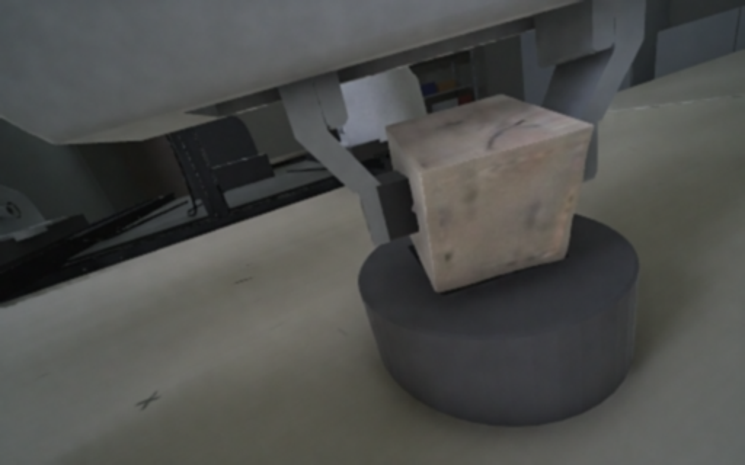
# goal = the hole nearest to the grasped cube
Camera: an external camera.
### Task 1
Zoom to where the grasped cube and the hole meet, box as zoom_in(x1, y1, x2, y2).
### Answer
zoom_in(310, 130, 630, 450)
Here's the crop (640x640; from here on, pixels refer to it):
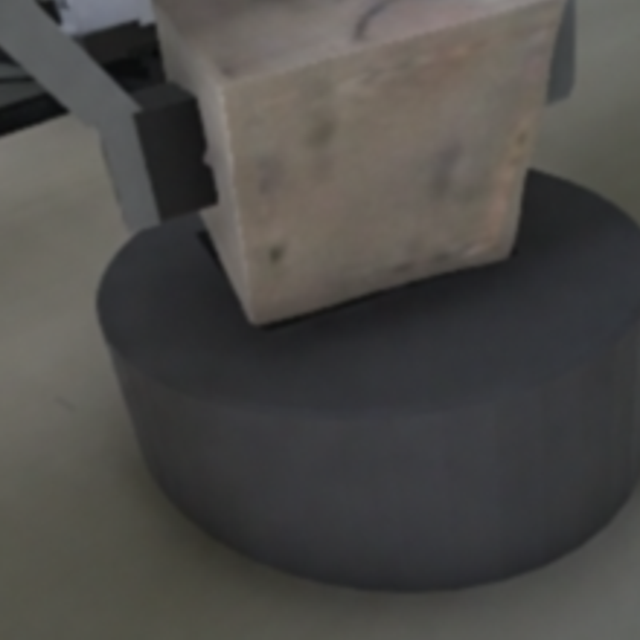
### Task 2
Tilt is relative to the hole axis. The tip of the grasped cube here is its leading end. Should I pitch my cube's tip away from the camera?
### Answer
No.
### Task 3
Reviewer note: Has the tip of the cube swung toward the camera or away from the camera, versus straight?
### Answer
The tip has swung 14° away from the camera.
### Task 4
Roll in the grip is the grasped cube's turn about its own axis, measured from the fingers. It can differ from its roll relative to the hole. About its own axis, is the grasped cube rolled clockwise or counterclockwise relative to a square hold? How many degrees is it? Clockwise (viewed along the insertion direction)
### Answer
2° clockwise
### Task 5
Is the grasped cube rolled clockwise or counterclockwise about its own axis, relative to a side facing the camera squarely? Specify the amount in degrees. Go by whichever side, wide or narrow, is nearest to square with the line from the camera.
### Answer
23° counterclockwise
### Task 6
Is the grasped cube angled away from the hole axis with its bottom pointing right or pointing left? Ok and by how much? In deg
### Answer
5° left
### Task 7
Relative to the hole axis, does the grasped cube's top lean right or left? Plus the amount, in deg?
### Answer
5° right
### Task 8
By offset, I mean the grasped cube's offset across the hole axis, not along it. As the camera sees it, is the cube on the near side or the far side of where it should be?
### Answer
the near side
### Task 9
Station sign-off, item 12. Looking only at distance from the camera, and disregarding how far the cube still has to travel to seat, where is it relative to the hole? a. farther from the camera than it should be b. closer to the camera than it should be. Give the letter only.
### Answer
b
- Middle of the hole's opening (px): (329, 241)
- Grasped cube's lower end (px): (323, 218)
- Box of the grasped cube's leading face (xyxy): [187, 136, 511, 331]
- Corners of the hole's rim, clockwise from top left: (194, 233), (373, 179), (520, 252), (265, 332)
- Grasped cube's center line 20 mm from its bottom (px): (321, 119)
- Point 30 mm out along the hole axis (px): (307, 91)
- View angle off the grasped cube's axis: 51°
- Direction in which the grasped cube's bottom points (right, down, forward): [0.22, 0.79, 0.58]
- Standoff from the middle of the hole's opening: 9 mm
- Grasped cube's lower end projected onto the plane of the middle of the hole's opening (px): (330, 262)
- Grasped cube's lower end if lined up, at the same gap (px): (323, 199)
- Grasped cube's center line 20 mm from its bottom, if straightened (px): (307, 109)
